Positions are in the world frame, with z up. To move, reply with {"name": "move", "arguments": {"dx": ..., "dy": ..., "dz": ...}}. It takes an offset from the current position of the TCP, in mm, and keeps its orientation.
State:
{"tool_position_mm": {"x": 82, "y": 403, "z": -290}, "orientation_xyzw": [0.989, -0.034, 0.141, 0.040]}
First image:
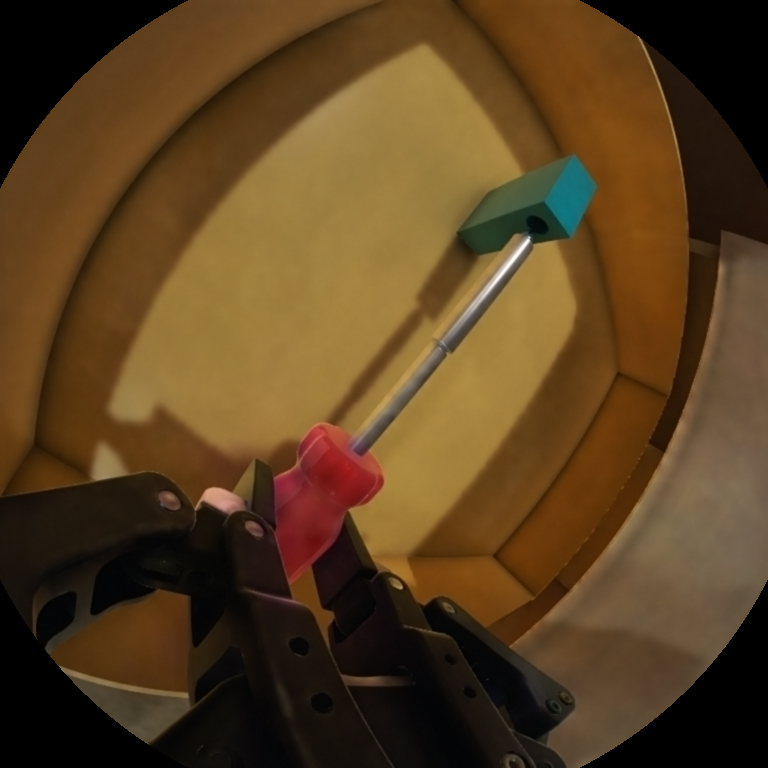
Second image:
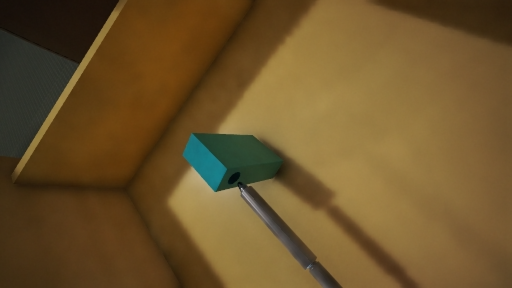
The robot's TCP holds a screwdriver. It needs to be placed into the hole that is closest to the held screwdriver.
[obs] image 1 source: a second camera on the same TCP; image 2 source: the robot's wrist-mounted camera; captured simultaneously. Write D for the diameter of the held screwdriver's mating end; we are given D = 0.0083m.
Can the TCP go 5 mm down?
{"name": "move", "arguments": {"dx": 0, "dy": 0, "dz": -5}}
